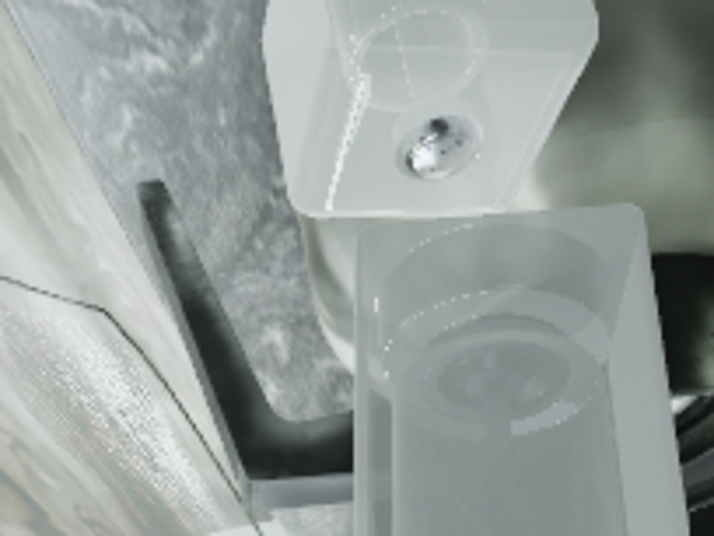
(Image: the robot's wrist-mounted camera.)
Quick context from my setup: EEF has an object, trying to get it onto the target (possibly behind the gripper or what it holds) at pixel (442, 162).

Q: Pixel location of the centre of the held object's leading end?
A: (489, 299)

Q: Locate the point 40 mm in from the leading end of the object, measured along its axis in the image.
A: (502, 493)

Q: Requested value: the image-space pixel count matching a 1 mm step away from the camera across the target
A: 3.6

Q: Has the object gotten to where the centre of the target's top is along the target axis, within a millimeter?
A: no

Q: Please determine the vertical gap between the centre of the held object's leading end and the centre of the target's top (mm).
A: 22 mm

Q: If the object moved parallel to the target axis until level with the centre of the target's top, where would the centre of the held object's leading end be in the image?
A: (465, 201)

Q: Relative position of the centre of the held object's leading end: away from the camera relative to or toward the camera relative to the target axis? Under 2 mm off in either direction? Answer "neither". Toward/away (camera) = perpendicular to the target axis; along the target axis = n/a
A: away

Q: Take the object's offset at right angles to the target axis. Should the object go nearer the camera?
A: Yes

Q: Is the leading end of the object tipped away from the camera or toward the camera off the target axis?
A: away

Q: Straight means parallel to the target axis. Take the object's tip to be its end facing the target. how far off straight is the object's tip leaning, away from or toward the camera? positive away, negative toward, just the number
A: +5.8°

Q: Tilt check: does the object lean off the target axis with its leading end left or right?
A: right

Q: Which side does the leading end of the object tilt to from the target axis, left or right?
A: right

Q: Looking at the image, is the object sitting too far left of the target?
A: No

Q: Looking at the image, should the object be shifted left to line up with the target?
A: Yes
